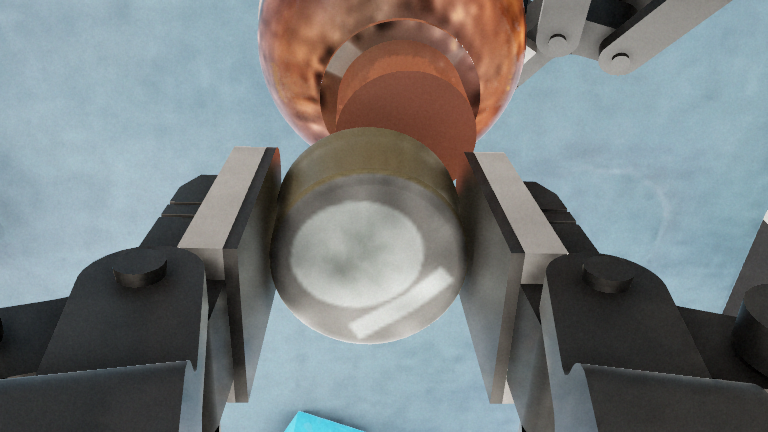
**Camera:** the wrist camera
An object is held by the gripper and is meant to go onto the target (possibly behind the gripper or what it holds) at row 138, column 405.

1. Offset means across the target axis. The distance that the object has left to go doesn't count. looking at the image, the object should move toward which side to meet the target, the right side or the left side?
the right side
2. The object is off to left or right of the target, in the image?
Left
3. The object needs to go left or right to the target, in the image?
Right
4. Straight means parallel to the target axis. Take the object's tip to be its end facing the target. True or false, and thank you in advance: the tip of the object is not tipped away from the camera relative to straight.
False
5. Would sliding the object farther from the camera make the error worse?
Yes
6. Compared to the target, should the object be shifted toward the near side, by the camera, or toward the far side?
Toward the near side, 8 mm.
